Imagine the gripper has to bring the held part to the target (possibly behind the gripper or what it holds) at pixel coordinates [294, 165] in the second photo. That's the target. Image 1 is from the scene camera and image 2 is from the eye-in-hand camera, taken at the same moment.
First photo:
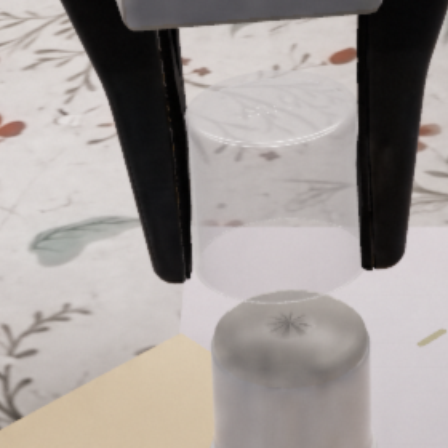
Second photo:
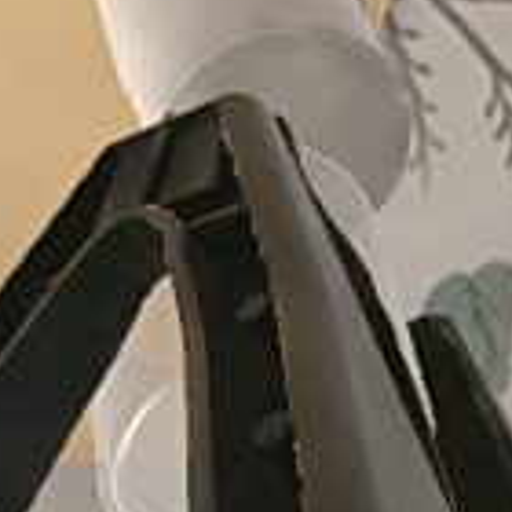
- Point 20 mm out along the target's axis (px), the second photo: [348, 295]
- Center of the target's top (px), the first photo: [289, 322]
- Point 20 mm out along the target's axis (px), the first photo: [286, 208]
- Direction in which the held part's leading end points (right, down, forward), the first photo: [0.11, 0.84, 0.52]
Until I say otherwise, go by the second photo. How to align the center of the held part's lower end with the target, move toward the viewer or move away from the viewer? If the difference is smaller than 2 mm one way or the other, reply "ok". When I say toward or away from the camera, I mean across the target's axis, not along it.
Toward
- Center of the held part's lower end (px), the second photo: [229, 259]
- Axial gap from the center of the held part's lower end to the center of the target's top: 5.0 mm
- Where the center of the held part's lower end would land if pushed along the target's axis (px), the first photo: [282, 287]
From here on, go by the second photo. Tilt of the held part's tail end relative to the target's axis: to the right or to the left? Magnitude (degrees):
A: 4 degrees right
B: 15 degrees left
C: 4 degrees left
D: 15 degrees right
C
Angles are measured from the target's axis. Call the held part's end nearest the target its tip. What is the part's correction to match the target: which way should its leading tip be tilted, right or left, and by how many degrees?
Left, 4 degrees
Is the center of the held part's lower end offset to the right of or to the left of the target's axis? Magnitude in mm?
8.1 mm left
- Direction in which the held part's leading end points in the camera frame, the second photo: [-0.21, -0.57, 0.80]
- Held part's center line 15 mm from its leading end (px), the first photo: [275, 170]
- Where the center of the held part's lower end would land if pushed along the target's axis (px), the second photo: [219, 228]
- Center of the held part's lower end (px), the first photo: [281, 260]
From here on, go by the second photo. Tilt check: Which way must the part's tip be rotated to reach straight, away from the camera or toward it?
The tip must be rotated 3° away from the camera.
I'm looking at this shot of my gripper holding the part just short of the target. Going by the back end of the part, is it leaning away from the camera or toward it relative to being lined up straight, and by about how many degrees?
Away from the camera, 3°
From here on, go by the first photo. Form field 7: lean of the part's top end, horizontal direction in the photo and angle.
Left, 2°
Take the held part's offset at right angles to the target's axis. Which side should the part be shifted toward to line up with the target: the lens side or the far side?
the lens side
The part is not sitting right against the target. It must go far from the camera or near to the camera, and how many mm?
Near to the camera, by 8.8 mm.
